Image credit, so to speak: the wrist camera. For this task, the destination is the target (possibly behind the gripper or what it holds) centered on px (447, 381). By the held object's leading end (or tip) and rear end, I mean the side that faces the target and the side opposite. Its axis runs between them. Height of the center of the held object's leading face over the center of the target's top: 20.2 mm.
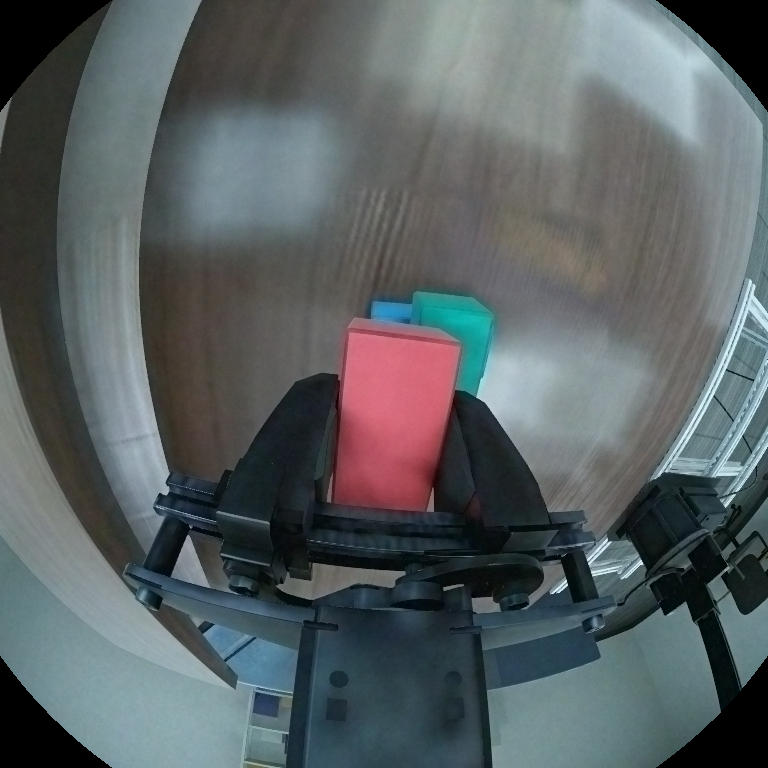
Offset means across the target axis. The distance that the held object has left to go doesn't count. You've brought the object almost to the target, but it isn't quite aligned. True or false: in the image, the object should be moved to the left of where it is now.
False
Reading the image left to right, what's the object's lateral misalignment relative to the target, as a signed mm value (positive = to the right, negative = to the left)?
-25.1 mm
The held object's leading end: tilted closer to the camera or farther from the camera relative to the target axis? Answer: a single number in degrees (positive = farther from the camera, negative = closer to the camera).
11
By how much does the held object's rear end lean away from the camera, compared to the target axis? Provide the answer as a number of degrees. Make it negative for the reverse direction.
-11
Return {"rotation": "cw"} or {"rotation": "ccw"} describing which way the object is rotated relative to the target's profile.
{"rotation": "cw"}
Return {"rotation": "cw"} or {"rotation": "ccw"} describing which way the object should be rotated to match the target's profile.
{"rotation": "ccw"}
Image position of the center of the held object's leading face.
(385, 409)
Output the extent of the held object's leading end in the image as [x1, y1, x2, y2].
[336, 316, 441, 485]
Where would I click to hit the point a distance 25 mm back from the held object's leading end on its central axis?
(388, 442)
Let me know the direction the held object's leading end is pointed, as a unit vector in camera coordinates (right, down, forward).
[-0.03, -0.29, 0.96]
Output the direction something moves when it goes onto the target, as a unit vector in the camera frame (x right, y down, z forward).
[-0.03, -0.47, 0.88]
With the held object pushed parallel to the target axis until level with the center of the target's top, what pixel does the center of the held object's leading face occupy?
(383, 382)
